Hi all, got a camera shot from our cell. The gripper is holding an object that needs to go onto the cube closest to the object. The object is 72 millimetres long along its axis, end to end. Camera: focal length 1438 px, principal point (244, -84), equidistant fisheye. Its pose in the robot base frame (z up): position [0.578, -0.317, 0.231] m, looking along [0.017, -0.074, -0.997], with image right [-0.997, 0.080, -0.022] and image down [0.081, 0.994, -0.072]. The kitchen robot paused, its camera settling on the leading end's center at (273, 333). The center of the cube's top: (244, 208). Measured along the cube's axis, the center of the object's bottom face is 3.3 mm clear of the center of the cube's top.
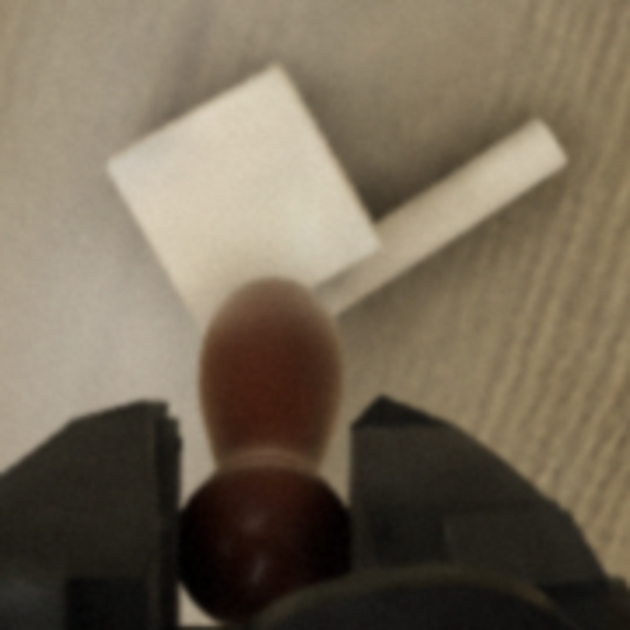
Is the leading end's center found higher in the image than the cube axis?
No
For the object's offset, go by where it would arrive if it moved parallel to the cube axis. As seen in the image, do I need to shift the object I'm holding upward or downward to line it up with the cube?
upward
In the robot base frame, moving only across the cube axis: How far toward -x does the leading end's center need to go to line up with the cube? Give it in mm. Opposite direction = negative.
-2.7
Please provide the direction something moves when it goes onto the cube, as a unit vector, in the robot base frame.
[0.00, 0.00, -1.00]
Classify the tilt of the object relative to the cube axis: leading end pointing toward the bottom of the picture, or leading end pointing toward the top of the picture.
Up
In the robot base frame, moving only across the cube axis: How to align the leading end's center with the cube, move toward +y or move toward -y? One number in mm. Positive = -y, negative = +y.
17.7
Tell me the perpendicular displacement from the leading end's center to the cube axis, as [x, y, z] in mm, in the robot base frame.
[2.7, -17.7, 0.0]
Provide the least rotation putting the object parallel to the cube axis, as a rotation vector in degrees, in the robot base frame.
[7, -1, 0]
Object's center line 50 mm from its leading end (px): (267, 490)
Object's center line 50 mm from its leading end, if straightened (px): (271, 434)
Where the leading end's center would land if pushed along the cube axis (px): (273, 328)
